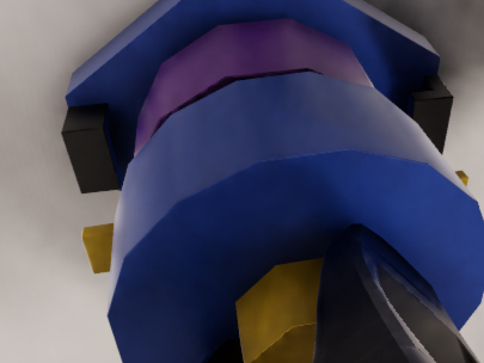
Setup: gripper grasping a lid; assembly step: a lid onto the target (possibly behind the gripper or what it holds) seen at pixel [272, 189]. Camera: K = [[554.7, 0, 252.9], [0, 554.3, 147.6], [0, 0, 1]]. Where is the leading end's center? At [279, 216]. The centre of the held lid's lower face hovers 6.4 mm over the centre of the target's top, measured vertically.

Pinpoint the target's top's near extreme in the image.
[248, 72]
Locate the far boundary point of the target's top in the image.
[290, 275]
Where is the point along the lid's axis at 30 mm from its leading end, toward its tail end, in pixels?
[312, 325]
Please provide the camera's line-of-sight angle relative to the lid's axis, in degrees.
42 degrees
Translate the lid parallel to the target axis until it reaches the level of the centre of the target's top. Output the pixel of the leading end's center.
[275, 197]
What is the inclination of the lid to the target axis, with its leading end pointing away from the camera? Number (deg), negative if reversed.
3
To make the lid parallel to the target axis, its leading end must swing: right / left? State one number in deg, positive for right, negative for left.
3
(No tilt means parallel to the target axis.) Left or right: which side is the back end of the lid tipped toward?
Right
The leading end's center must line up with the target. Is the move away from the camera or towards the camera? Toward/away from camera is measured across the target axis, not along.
Towards
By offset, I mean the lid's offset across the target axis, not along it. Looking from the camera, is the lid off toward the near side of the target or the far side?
Far side
